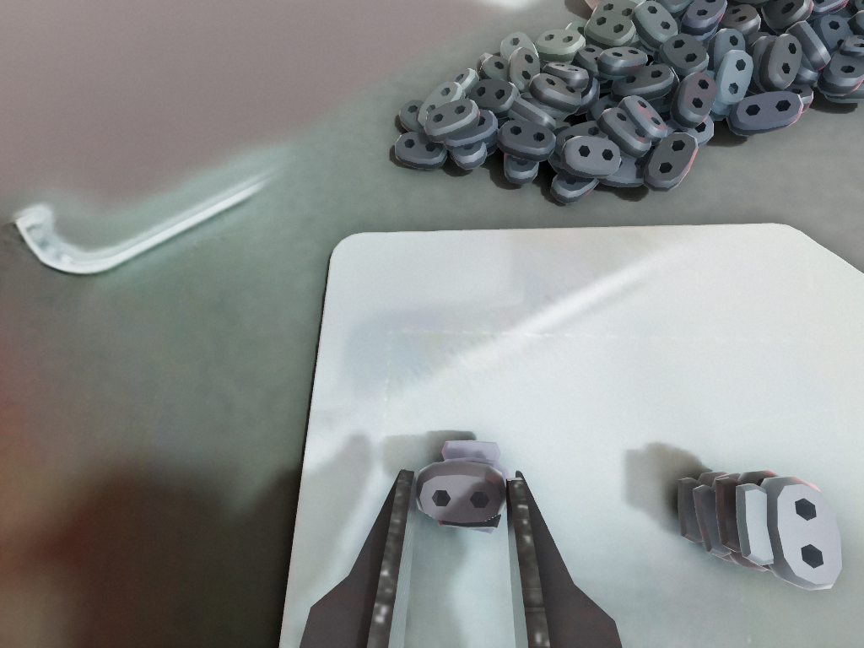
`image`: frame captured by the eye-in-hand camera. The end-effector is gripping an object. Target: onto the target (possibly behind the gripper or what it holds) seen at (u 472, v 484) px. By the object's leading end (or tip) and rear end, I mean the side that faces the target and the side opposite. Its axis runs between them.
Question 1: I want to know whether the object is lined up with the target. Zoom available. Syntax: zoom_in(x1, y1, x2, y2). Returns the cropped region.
zoom_in(380, 420, 550, 590)
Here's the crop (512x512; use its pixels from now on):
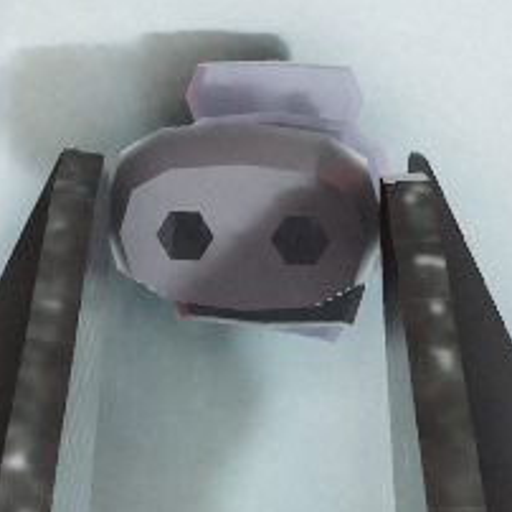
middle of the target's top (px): [277, 193]
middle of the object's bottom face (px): [242, 191]
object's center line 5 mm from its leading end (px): [242, 223]
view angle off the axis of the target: 1.9°
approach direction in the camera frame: [0.07, 0.35, 0.93]
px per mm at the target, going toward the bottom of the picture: 12.2
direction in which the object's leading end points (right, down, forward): [0.08, -0.11, 0.99]
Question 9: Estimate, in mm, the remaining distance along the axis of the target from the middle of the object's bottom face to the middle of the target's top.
Hard to tell when looking along the axis: roughly 0 to 10 mm. A look from the side would settle it.
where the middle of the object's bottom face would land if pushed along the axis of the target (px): [243, 189]
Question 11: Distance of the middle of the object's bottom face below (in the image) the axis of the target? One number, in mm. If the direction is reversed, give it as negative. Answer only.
0
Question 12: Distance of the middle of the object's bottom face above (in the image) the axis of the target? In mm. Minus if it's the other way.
0
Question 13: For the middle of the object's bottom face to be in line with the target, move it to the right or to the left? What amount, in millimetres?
right, 3 mm
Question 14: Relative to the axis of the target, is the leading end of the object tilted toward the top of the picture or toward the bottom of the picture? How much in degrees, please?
up, 26.7°
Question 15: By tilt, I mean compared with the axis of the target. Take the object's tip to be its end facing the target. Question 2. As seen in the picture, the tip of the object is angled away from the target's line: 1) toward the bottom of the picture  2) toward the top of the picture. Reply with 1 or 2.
2
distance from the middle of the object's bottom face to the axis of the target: 3 mm
